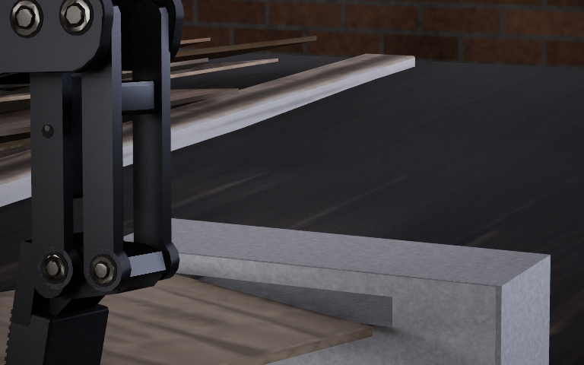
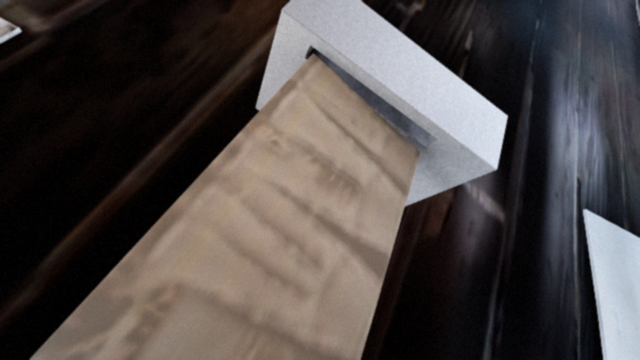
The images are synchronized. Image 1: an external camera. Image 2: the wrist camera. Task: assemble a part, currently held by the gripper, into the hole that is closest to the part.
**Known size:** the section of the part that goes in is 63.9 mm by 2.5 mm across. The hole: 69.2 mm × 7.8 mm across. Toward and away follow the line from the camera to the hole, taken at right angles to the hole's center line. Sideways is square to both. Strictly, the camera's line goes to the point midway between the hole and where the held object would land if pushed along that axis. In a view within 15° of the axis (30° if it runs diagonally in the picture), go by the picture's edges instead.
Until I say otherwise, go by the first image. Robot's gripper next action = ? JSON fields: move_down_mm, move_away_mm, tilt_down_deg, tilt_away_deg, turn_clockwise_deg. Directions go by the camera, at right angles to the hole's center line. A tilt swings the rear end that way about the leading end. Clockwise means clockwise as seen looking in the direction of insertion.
{"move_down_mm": 0.1, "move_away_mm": 0.5, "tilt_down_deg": 7, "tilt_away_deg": 4, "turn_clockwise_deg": -8}
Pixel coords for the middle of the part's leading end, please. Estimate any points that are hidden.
[261, 301]
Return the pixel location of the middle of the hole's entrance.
[269, 297]
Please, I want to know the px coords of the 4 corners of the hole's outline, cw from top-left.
[154, 270], [392, 296], [392, 327], [154, 298]
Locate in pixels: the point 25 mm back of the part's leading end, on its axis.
[213, 311]
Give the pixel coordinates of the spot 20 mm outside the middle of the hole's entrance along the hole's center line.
[233, 316]
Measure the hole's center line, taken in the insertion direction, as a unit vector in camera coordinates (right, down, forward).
[0.45, -0.18, 0.88]
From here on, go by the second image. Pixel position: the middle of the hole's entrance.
[371, 99]
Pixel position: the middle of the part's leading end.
[368, 107]
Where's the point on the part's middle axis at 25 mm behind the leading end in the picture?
[348, 143]
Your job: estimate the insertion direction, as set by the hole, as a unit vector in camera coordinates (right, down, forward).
[0.45, -0.76, 0.47]
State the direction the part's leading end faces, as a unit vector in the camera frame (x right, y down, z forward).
[0.40, -0.71, 0.59]
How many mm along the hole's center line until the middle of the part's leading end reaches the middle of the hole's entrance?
5.5 mm
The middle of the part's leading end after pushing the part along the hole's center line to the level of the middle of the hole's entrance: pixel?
[372, 99]
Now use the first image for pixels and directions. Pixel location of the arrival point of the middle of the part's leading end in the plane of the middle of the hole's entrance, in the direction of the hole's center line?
[271, 296]
